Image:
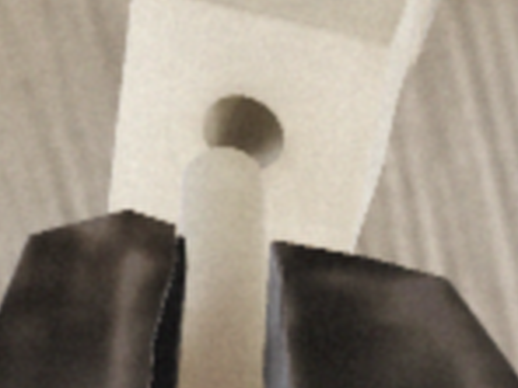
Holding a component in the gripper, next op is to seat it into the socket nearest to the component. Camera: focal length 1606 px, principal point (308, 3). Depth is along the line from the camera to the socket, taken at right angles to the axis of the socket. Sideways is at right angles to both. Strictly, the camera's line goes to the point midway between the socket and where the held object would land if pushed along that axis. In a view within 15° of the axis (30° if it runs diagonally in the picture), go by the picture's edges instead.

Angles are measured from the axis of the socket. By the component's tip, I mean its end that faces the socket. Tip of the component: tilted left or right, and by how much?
Left by 13°
